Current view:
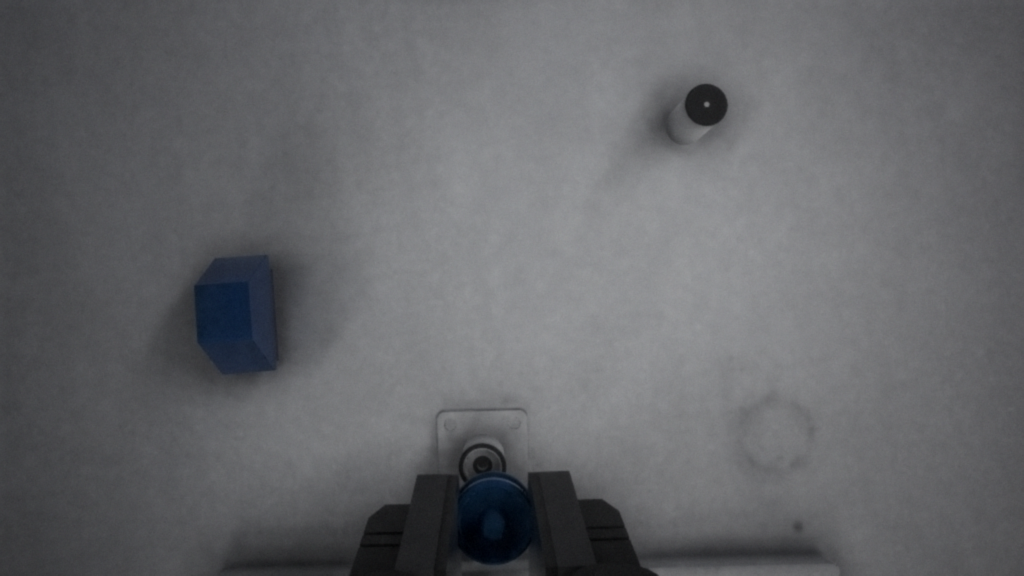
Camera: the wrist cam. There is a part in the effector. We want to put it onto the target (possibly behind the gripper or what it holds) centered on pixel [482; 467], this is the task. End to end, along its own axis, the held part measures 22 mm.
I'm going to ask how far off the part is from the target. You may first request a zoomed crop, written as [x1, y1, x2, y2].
[400, 356, 620, 576]
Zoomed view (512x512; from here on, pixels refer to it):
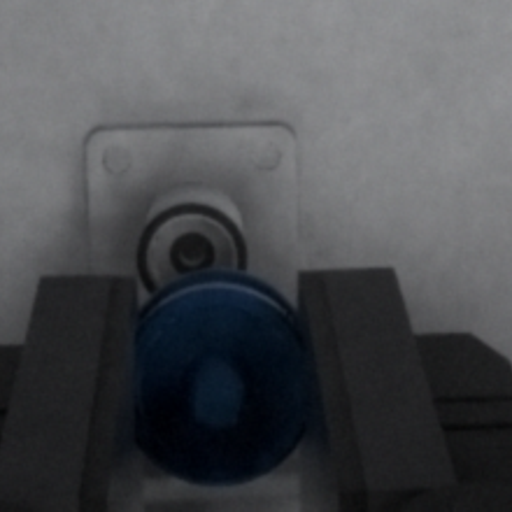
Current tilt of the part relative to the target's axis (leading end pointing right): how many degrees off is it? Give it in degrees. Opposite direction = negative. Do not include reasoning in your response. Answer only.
0
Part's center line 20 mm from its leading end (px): [217, 396]
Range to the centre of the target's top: 16.8 cm
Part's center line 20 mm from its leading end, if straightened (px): [217, 418]
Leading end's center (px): [215, 363]
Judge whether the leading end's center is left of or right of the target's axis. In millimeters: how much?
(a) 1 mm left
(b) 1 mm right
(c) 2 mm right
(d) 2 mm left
c
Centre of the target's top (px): [191, 259]
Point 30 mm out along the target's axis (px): [188, 324]
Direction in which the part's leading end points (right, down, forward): [-0.02, 0.13, 0.99]
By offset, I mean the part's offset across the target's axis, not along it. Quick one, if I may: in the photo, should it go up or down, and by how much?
Up, 8 mm
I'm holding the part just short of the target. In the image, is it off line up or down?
down
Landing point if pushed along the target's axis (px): [215, 360]
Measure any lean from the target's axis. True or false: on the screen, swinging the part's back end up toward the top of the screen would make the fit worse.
True
